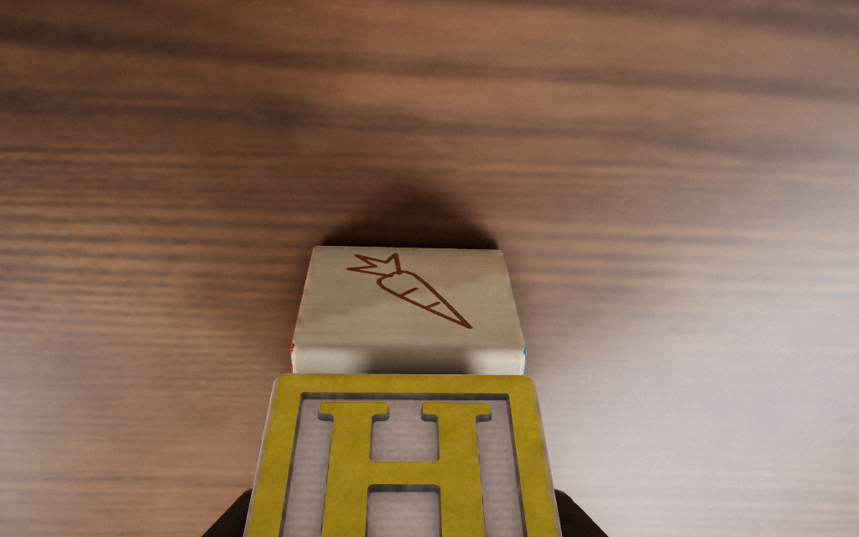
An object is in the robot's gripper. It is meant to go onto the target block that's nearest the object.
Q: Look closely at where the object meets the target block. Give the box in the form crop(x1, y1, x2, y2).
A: crop(200, 107, 630, 537)
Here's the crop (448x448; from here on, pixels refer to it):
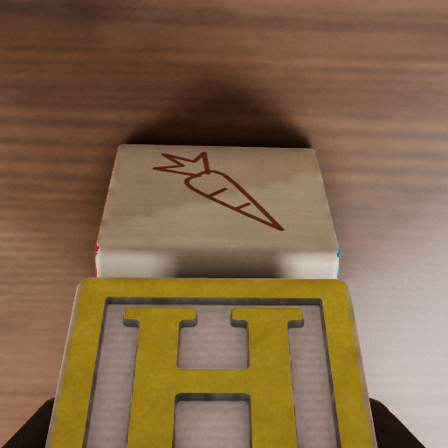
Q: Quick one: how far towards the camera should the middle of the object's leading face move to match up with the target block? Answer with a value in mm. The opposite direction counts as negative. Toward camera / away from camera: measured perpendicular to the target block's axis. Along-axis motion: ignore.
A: -2.9
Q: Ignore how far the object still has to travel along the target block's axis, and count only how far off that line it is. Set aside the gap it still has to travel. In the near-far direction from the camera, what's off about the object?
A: It's too near the camera.
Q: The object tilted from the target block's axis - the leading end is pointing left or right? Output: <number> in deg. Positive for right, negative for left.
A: 1
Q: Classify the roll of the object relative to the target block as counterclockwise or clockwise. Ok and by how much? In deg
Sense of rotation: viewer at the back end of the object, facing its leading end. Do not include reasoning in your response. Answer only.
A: Counterclockwise, 1°
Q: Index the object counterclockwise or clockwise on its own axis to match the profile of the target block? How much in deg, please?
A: Clockwise, 1°
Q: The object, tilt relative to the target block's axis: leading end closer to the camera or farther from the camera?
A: Closer
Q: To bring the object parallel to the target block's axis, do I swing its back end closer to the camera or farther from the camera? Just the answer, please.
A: Closer
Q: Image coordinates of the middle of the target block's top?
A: (215, 349)
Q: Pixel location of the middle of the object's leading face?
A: (213, 368)
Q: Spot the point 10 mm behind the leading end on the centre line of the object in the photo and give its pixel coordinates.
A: (212, 439)
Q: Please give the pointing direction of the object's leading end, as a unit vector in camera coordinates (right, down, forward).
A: [-0.02, -0.58, 0.81]
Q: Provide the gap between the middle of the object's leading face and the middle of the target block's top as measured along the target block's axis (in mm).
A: 7.2 mm
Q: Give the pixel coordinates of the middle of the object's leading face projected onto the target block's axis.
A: (215, 387)
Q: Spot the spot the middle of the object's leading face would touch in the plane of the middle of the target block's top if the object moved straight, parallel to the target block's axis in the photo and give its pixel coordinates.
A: (213, 331)
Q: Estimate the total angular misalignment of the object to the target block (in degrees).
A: 9°
